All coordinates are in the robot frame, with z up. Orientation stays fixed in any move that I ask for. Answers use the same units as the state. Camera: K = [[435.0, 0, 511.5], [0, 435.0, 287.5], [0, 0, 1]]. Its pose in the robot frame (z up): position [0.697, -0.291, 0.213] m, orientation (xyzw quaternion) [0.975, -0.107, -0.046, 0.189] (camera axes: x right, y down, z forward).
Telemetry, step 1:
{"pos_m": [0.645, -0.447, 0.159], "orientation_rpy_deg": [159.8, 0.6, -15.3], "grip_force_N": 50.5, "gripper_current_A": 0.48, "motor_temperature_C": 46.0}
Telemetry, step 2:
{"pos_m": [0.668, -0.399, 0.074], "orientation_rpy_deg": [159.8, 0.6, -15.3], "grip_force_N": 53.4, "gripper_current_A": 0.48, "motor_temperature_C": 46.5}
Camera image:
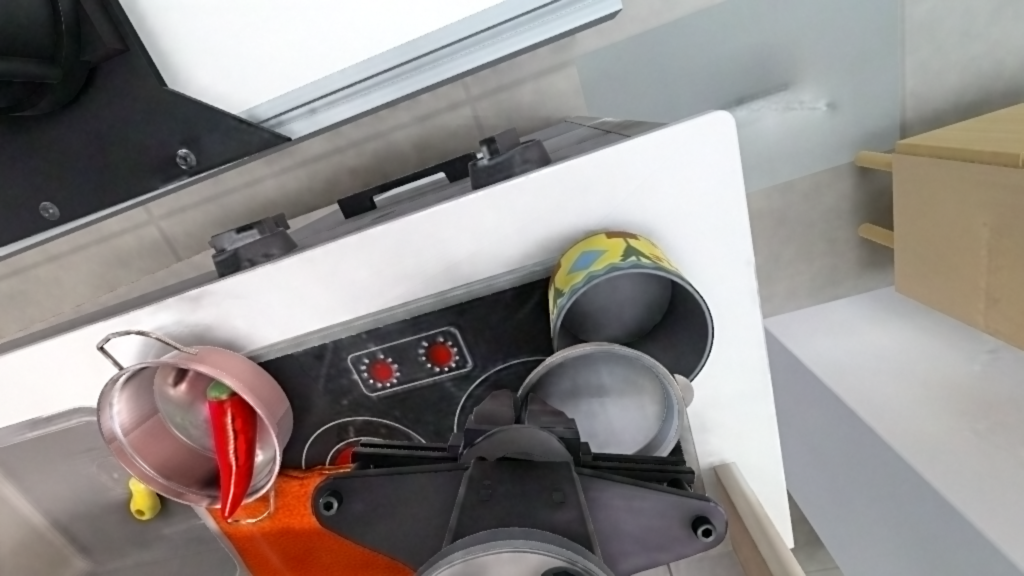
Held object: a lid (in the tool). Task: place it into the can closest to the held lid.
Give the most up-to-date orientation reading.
[159.8, 0.6, -15.3]
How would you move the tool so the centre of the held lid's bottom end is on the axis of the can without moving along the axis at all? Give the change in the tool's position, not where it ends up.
[0.019, 0.021, 0.000]
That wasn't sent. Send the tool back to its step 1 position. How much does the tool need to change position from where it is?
[-0.023, -0.048, 0.085]
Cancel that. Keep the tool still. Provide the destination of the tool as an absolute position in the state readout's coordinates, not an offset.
[0.668, -0.399, 0.074]
